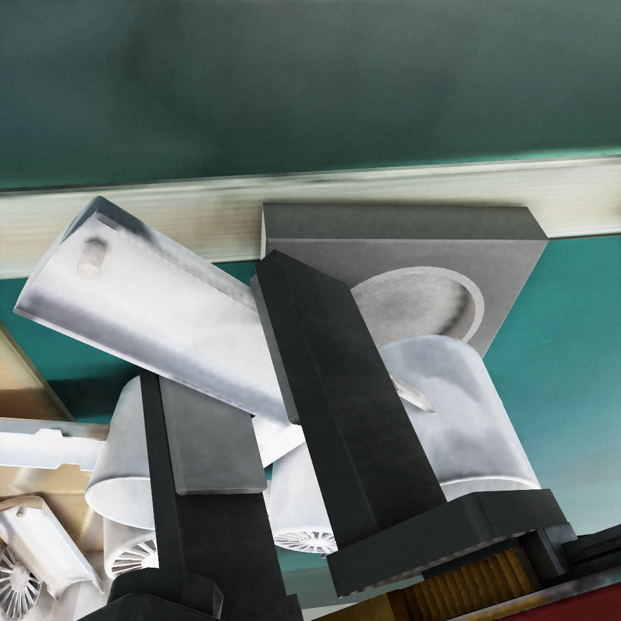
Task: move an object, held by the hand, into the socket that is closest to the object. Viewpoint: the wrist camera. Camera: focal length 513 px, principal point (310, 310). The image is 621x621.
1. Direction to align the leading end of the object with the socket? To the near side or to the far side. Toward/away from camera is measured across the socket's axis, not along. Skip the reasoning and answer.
near side
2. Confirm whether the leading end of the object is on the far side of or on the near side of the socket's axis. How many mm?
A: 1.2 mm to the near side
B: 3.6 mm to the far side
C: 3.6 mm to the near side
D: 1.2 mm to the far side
B
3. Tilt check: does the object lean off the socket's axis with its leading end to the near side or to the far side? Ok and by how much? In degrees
far side, 0.8 deg
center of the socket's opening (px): (402, 327)
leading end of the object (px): (409, 379)
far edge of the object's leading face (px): (420, 414)
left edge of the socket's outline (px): (331, 348)
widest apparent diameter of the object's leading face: 144 px
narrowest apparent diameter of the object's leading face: 80 px
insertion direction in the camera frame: [-0.12, -0.73, 0.67]
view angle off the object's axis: 56.8 deg
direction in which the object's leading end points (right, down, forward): [-0.12, -0.72, 0.68]
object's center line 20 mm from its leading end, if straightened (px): (422, 425)
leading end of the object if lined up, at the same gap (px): (416, 372)
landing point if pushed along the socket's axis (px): (395, 335)
